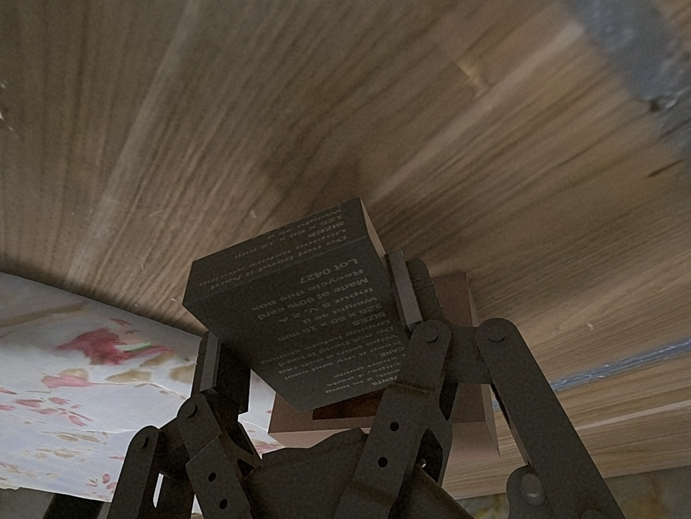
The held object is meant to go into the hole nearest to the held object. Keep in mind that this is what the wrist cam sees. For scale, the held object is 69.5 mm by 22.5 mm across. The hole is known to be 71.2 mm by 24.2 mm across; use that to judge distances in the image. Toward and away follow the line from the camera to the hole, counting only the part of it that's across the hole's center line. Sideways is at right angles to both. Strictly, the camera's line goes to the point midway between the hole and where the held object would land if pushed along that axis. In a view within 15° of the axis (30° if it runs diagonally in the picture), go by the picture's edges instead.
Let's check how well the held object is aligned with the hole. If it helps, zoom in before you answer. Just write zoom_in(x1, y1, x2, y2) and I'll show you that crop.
zoom_in(200, 179, 540, 519)
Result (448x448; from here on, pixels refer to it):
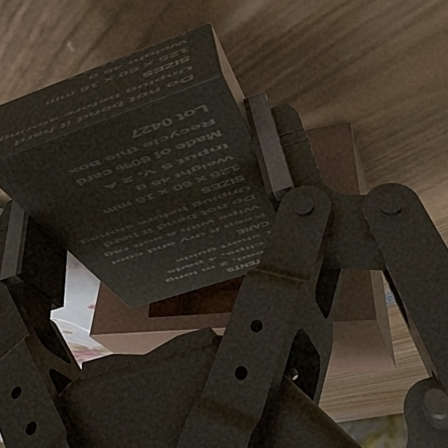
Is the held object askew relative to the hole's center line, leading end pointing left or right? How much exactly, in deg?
1.2° left
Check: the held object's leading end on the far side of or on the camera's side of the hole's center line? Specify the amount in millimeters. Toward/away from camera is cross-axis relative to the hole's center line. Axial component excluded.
2 mm to the far side
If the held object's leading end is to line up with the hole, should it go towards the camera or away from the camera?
Towards
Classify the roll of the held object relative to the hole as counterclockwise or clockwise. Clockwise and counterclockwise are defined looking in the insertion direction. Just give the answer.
Counterclockwise
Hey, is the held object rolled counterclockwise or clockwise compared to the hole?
Counterclockwise
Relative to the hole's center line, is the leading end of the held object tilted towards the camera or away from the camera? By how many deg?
1.1° towards
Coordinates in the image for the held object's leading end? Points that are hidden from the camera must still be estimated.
(212, 256)
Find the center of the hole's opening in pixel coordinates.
(231, 282)
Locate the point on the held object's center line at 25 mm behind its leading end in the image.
(187, 222)
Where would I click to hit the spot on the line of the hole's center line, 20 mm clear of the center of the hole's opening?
(214, 259)
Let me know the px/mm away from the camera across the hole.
2.3
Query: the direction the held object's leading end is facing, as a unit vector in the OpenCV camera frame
[0.37, 0.65, 0.66]
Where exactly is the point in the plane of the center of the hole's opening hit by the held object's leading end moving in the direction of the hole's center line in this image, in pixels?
(229, 278)
